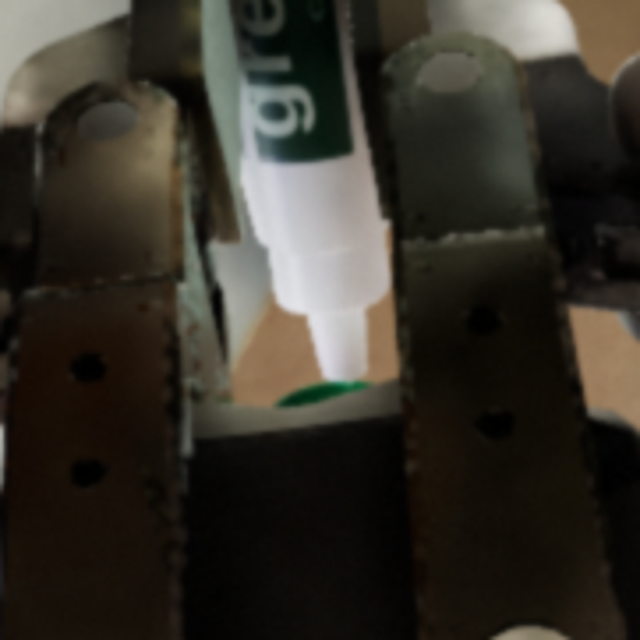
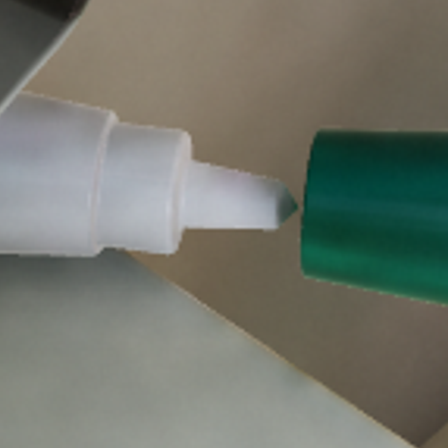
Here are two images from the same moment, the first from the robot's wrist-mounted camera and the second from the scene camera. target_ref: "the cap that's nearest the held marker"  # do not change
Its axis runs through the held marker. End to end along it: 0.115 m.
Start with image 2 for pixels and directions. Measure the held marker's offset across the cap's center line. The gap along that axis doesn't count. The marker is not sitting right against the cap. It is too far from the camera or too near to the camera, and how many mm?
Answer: Too far from the camera, by 3.0 mm.

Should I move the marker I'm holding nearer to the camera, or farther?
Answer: I should move it nearer.

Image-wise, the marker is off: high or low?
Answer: Low

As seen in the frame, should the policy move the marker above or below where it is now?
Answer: Above

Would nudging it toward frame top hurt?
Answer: No
